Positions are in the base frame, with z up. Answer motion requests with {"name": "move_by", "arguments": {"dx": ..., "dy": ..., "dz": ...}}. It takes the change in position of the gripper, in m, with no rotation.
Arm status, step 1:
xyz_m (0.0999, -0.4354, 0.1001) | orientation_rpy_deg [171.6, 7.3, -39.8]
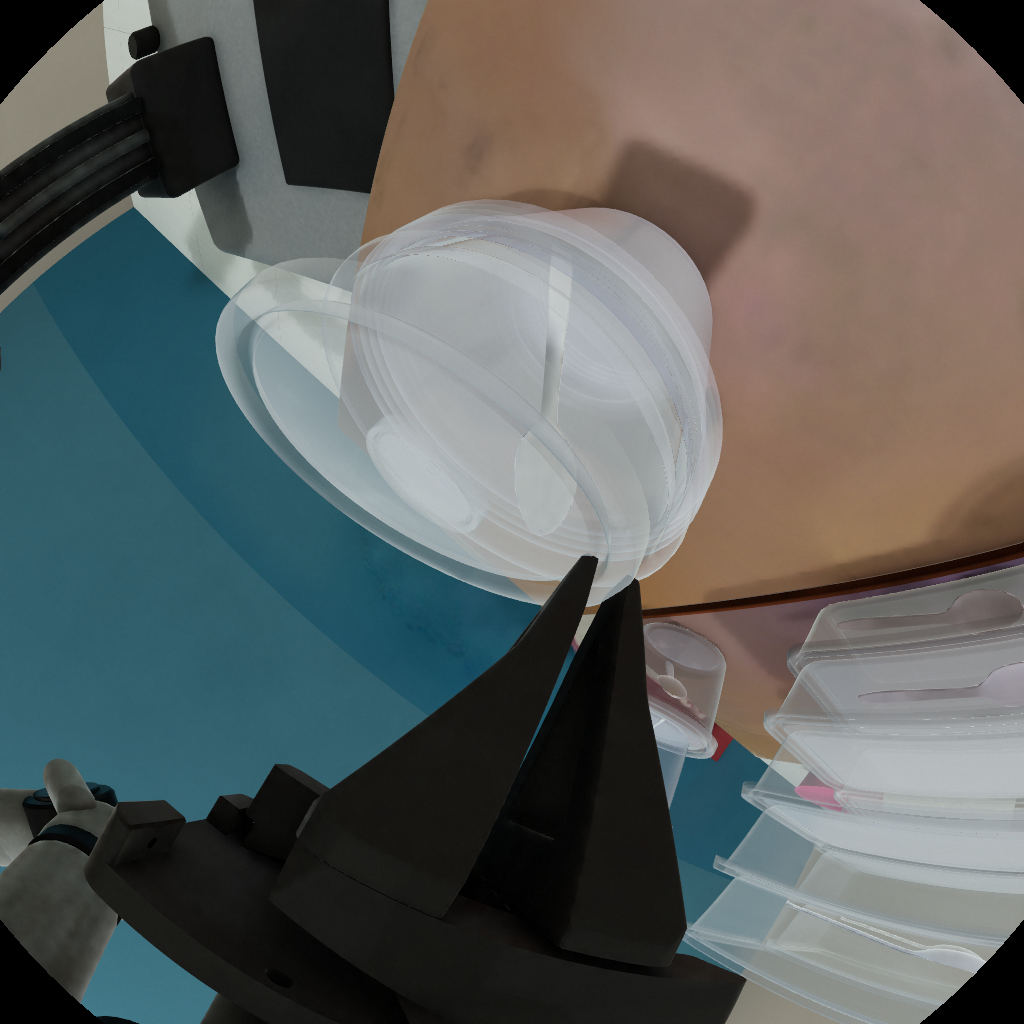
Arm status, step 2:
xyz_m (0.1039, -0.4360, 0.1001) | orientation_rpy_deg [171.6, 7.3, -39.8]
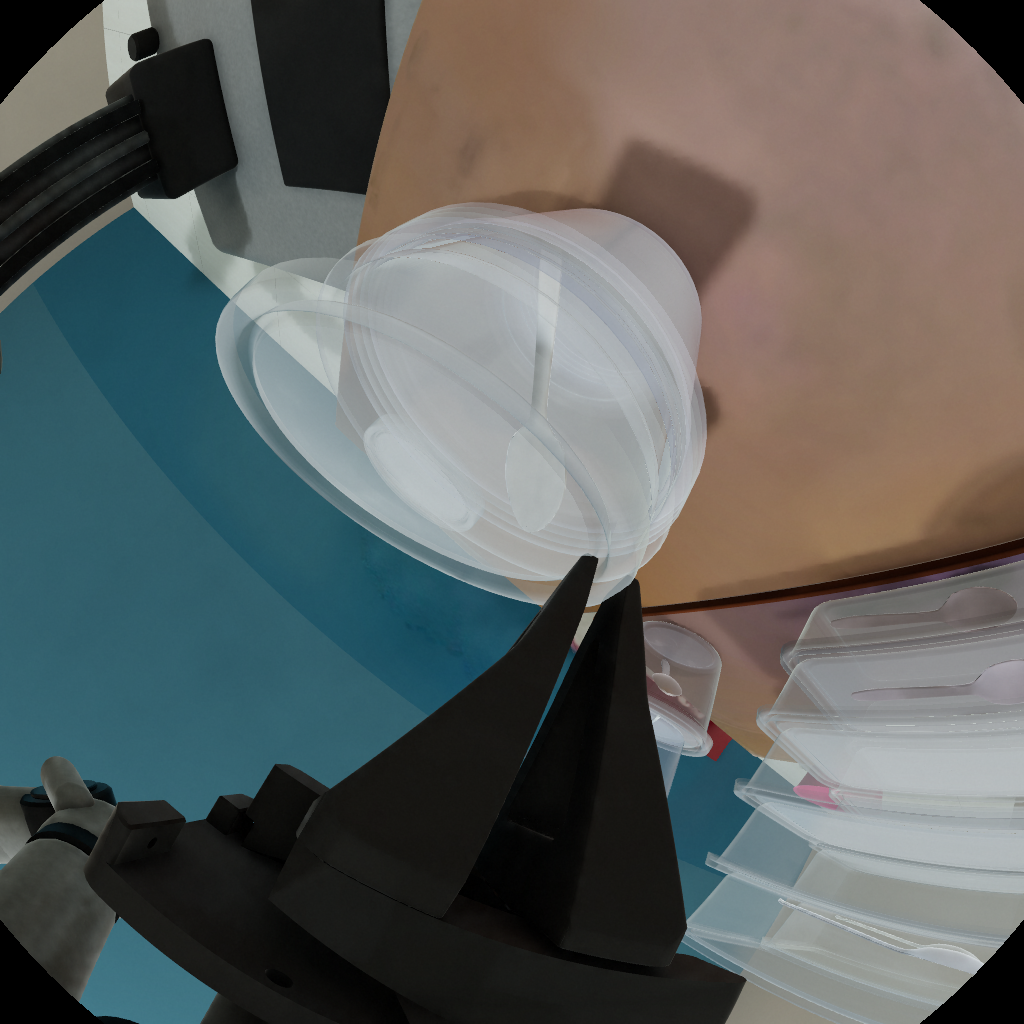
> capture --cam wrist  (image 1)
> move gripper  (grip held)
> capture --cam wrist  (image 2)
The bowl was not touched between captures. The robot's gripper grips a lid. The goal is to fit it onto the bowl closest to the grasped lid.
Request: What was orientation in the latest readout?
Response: [171.6, 7.3, -39.8]

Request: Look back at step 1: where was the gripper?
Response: (0.0999, -0.4354, 0.1001)

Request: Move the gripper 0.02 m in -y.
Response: {"name": "move_by", "arguments": {"dx": 0.0000, "dy": -0.0200, "dz": 0.0000}}
